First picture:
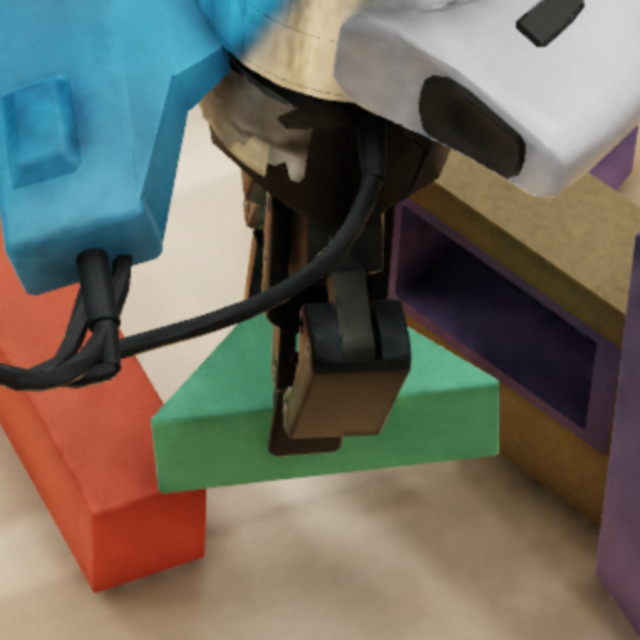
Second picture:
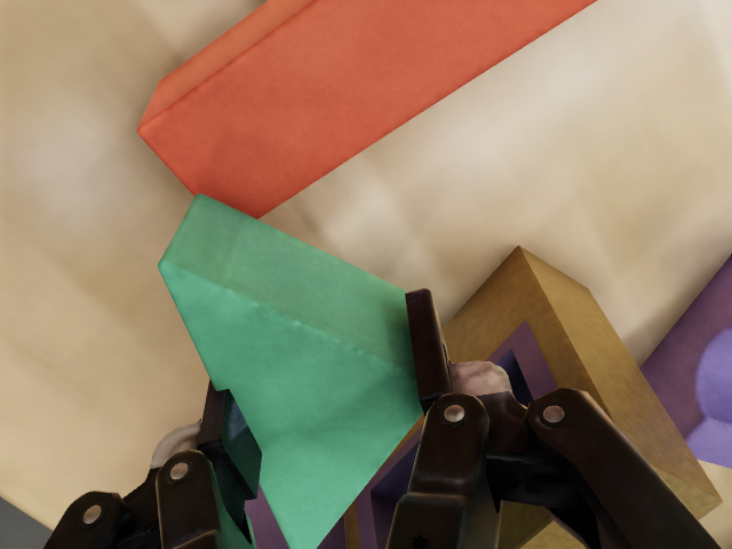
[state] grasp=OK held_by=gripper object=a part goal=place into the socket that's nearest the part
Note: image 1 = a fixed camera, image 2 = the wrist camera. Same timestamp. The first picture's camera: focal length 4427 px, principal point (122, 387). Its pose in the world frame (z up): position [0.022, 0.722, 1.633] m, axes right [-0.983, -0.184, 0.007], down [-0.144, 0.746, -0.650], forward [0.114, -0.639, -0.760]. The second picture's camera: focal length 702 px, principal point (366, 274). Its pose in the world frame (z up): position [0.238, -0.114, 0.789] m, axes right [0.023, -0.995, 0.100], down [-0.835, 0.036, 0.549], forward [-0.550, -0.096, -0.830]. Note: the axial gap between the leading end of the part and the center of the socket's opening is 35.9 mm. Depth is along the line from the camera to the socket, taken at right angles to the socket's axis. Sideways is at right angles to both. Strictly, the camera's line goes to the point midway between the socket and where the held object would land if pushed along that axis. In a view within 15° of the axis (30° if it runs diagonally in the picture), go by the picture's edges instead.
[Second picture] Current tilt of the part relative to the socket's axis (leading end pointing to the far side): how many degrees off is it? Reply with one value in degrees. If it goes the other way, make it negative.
-9.7

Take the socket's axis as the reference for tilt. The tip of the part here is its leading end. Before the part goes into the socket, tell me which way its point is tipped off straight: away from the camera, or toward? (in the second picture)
Toward

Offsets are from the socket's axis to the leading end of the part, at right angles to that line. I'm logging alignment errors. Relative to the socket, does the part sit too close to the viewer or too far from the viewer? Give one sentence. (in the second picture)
It sits too close to the viewer.

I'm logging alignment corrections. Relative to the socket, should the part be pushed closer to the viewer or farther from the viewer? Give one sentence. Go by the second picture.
It should be pushed farther from the viewer.
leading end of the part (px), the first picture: (398, 355)
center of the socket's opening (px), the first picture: (493, 317)
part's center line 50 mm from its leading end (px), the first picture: (296, 470)
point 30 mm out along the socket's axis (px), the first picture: (426, 371)
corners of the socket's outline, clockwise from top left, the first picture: (402, 204), (597, 341), (584, 431), (394, 294)
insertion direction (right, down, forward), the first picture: [0.70, -0.54, 0.47]
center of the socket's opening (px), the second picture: (447, 471)
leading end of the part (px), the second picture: (368, 435)
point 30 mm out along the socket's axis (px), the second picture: (369, 437)
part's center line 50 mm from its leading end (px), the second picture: (202, 365)
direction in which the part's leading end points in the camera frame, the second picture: [0.87, 0.43, 0.23]
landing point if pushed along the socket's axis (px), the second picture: (465, 477)
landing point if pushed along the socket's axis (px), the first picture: (479, 290)
